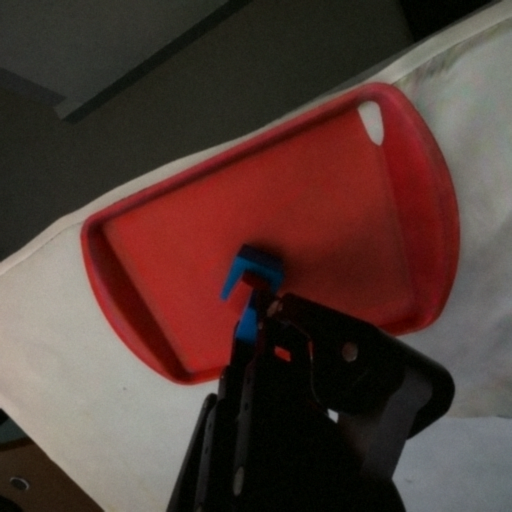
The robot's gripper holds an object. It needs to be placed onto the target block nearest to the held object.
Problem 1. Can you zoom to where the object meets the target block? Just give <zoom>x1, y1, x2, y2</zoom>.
<zoom>180, 240, 340, 400</zoom>
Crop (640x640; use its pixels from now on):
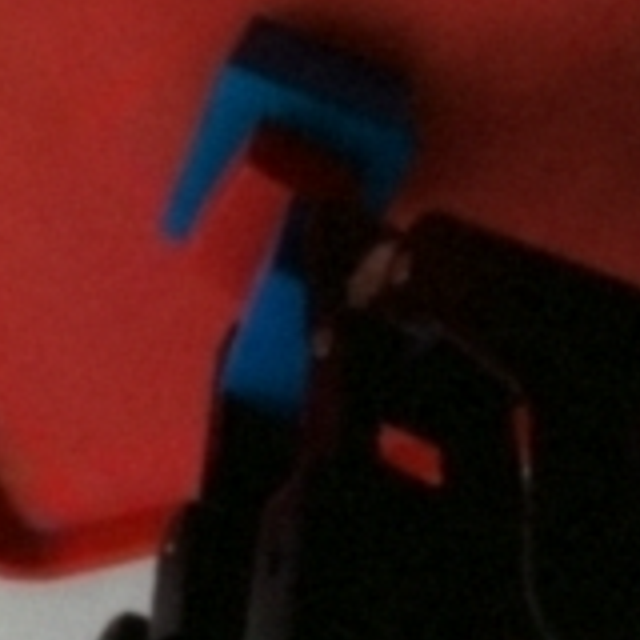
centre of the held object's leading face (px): (333, 276)
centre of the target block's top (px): (268, 249)
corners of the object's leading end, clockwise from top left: (292, 189), (428, 244), (372, 357), (243, 306)
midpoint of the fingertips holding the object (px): (318, 292)
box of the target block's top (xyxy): [174, 159, 365, 333]
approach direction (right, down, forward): [0.09, -0.30, 0.95]
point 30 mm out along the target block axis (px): (245, 339)
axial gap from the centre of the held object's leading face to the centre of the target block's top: 0.30 cm
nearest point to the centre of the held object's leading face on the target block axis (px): (266, 257)
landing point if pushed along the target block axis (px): (334, 268)
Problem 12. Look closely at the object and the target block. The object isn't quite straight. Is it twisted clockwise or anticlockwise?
anticlockwise
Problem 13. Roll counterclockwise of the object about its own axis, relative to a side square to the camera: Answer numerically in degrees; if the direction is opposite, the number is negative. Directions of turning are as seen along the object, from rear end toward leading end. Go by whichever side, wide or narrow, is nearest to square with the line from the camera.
-15
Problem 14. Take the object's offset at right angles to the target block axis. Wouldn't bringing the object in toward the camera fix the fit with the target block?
Yes
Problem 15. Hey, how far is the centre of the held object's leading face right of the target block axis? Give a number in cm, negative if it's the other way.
1.41
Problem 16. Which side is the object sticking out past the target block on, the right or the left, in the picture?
right
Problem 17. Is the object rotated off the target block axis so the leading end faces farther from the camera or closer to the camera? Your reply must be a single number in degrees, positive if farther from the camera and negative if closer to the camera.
0
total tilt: 1 deg
